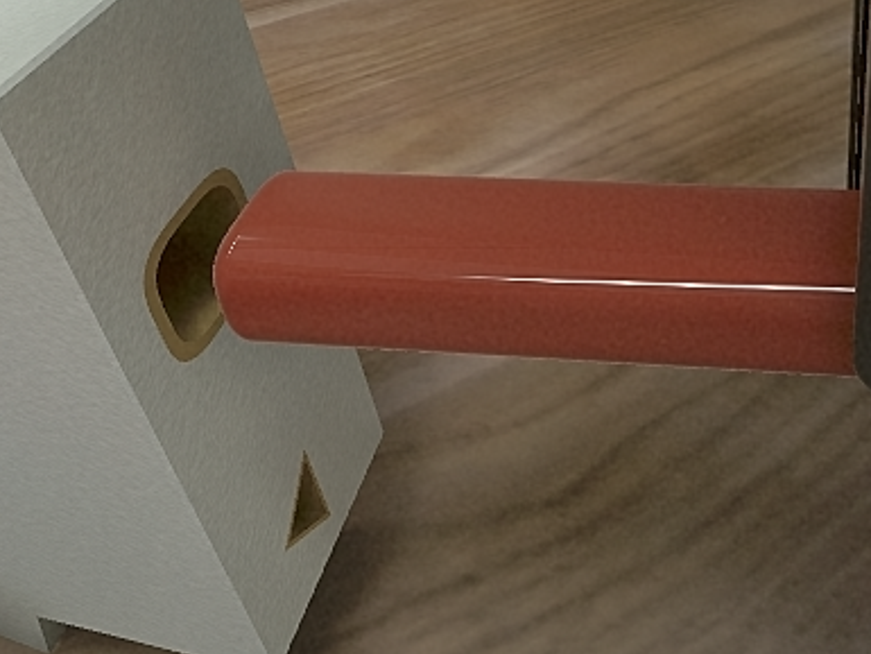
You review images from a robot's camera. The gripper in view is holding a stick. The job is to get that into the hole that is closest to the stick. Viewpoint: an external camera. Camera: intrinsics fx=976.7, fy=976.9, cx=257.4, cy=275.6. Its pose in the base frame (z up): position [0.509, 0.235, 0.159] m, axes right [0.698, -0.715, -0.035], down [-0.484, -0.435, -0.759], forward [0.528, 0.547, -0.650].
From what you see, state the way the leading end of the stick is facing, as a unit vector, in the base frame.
[-0.35, 0.91, -0.22]
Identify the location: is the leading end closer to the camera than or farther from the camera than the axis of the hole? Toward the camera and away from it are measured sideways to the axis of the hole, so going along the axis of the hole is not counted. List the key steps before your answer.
Leading end at (241, 252), hole at (206, 262)
Gap along the axis ≈ 10.9 mm
Pushed straight in, it lands at (162, 252)
Its miss has a component of 44.3 px closer to the camera
Scale that way ≈ 4.72 px/mm
Offset = 44.3 / 4.72 = 9.4 mm
Answer: closer
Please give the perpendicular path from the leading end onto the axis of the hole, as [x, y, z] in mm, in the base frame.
[7.1, 0.6, -6.2]
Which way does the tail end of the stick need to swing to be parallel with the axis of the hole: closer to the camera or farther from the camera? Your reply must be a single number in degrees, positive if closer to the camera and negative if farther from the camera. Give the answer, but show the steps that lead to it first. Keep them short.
If it were straight, the stick would be seen about 59° from end-on
It's seen about 62° from end-on
Its tail end leans 62 - 59 = 3° farther from the camera, so its leading end points closer to the camera
Answer: 3
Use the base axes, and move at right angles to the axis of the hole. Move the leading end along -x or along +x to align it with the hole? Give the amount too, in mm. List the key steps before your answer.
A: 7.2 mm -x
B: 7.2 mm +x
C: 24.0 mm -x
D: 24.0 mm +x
Move down in the image ≈ 1.1 mm, along [-0.48, -0.42, -0.77]
Move farther from the camera ≈ 9.4 mm, along [0.82, 0.12, -0.57]
x: 1.1 × -0.48 + 9.4 × 0.82 = 7.2 mm
Answer: B
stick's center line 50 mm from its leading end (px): (743, 280)
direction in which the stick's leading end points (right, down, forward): [-0.89, -0.06, 0.45]
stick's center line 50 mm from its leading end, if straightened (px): (743, 252)
